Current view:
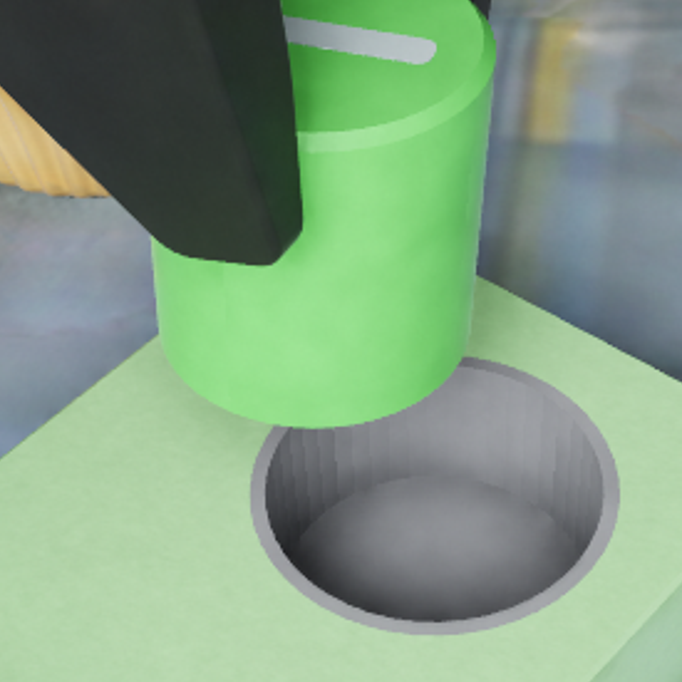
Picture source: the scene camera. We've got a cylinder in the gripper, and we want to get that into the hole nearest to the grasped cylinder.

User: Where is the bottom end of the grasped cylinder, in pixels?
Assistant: x=314, y=326

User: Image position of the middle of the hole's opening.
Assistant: x=432, y=485

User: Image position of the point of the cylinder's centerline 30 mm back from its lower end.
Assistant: x=314, y=34

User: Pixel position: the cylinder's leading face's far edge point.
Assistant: x=312, y=229

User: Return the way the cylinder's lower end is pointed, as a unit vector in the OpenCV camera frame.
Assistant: [0.03, 0.68, 0.73]

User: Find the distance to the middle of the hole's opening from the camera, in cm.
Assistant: 16.0 cm

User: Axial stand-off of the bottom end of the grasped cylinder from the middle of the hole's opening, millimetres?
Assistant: 16.0 mm

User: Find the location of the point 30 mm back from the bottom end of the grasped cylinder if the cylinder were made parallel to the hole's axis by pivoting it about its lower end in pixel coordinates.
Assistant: x=290, y=45

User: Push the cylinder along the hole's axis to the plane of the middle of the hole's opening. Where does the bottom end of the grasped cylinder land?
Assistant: x=324, y=443

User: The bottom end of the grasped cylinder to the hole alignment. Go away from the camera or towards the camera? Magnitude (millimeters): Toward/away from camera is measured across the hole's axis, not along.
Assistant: towards, 6.0 mm

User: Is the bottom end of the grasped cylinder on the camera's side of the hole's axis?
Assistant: no

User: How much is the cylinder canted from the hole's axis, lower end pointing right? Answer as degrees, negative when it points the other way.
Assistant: -4

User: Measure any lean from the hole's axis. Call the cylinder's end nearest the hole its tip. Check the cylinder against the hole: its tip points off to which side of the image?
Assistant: Left

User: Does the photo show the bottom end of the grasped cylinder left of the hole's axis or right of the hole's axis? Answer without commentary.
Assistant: left

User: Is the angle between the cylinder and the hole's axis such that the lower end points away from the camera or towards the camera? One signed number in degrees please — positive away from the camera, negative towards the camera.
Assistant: -3

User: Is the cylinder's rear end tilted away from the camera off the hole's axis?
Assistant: yes
